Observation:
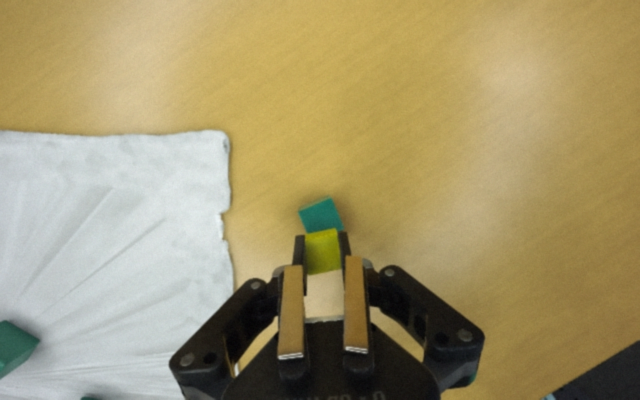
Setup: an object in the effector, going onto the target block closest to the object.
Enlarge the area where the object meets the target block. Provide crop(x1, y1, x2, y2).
crop(240, 180, 380, 320)
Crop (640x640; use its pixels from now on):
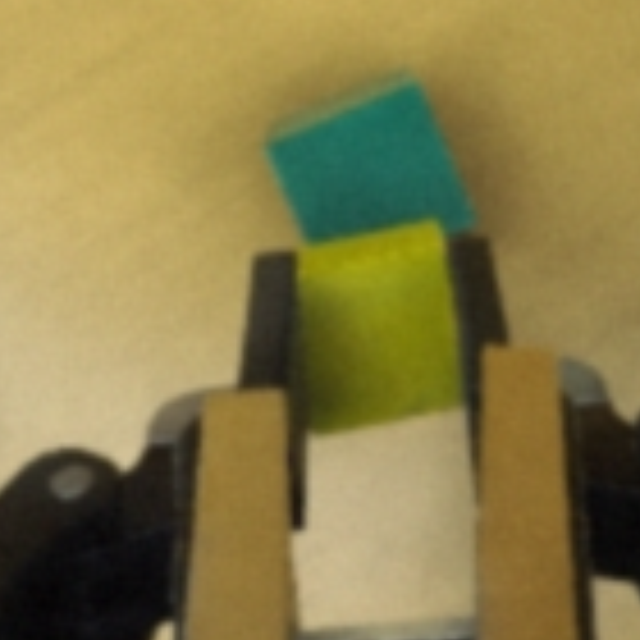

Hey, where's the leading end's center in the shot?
(376, 311)

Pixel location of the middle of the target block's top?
(371, 186)

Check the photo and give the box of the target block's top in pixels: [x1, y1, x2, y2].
[262, 80, 479, 289]

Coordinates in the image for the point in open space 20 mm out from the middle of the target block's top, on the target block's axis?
(376, 211)

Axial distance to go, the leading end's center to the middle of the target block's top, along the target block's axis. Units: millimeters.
Can't tell exactly when looking along the axis: roughly 3 to 28 mm. A side view would settle it.

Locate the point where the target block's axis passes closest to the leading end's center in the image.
(376, 209)

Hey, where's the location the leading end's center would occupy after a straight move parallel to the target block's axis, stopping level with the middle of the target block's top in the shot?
(370, 279)

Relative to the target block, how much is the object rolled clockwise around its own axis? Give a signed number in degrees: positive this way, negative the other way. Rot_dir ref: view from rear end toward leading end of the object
+11

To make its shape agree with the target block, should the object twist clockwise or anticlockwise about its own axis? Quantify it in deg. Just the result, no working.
anticlockwise, 11 deg

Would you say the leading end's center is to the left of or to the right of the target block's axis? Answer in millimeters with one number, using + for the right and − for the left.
-0.1

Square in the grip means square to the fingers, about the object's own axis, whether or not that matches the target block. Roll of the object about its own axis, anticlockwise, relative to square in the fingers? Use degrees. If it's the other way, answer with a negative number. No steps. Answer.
+6

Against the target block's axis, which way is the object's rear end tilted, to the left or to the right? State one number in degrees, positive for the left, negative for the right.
+2

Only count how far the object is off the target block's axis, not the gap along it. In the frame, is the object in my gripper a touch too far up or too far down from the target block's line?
down

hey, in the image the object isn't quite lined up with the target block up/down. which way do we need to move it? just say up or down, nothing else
up
